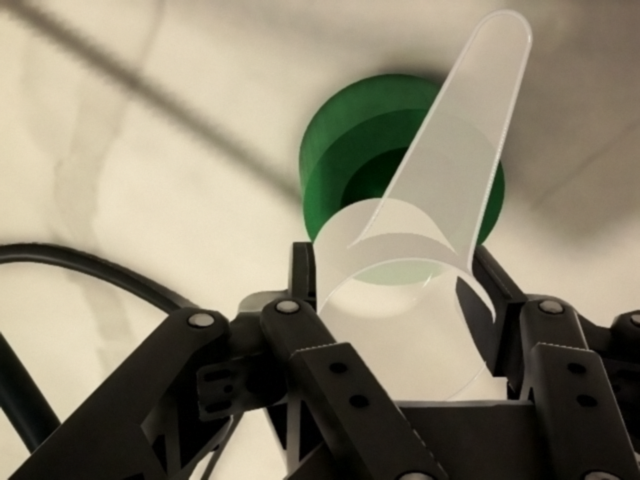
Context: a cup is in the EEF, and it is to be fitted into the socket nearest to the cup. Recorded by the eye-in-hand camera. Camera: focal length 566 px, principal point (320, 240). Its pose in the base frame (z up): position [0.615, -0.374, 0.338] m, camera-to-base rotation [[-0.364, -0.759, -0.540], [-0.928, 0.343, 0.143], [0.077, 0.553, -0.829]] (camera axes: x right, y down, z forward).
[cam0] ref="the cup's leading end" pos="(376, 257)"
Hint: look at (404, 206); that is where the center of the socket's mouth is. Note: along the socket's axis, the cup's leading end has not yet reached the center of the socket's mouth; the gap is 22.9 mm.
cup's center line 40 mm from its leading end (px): (398, 324)
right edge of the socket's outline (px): (468, 185)
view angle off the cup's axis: 28°
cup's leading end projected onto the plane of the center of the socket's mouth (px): (366, 221)
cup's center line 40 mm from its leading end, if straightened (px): (399, 343)
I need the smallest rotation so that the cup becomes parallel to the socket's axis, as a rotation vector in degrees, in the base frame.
[-2, -9, 0]
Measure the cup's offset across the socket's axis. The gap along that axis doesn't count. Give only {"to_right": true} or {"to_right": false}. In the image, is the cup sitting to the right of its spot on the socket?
{"to_right": false}
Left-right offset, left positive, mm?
14.7 mm
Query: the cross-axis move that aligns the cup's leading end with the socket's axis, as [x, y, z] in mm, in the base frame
[0.1, -14.7, 0.0]
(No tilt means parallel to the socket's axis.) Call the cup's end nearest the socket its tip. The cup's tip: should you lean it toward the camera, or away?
toward
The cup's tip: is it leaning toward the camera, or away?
away
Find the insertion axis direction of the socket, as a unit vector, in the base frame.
[0.00, 0.00, -1.00]
